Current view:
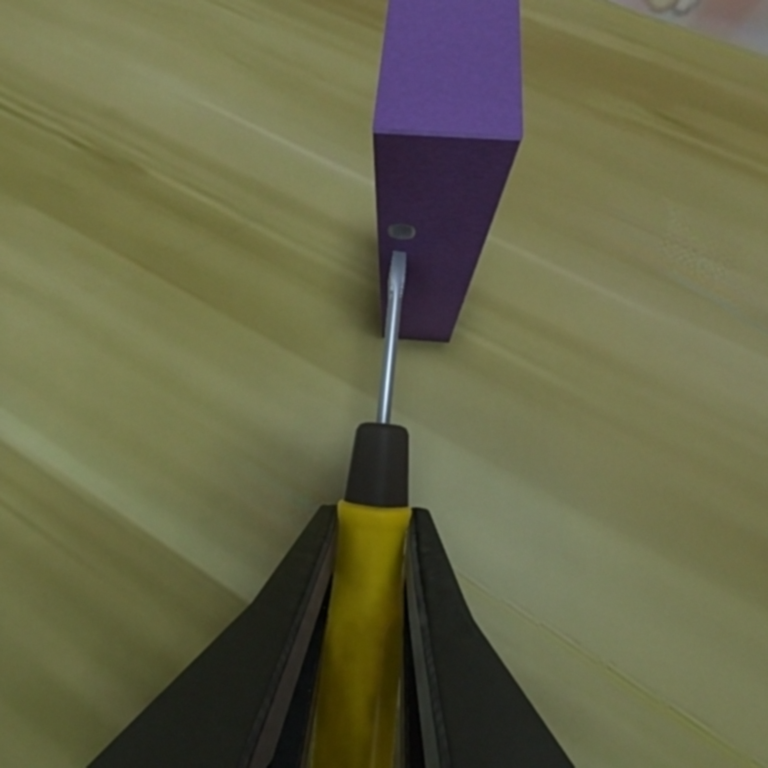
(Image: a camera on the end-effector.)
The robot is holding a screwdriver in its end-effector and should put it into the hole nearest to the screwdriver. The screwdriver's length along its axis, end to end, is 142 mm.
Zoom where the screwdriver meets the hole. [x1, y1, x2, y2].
[300, 190, 490, 380]
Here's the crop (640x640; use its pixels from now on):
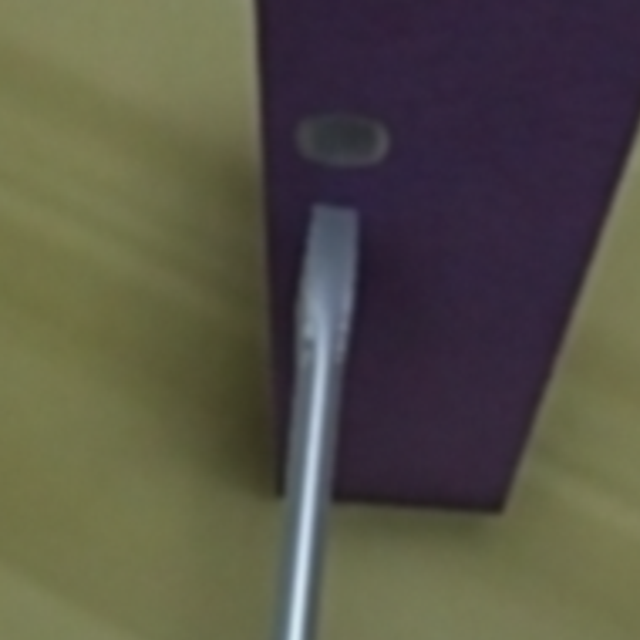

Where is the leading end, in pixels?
(335,209)

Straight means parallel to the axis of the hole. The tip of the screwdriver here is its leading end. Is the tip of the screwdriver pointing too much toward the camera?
Yes

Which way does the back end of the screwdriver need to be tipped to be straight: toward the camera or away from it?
The back end needs to be tipped toward the camera.

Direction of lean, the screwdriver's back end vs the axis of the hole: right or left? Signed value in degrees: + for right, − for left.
0

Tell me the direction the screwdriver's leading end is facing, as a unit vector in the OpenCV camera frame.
[0.10, -0.98, 0.16]

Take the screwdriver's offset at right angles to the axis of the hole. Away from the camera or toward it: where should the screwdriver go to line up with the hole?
Toward it

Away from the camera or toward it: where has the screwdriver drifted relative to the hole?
Away from it

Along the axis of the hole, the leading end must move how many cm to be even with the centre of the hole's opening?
0.07 cm

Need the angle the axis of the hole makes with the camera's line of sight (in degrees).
51

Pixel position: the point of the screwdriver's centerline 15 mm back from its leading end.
(317,391)

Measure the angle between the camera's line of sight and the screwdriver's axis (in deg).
62

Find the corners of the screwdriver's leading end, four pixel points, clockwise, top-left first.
(313,202), (359,210), (356,216), (311,208)

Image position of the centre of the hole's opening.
(341,140)

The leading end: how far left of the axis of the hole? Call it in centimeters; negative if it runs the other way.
0.00
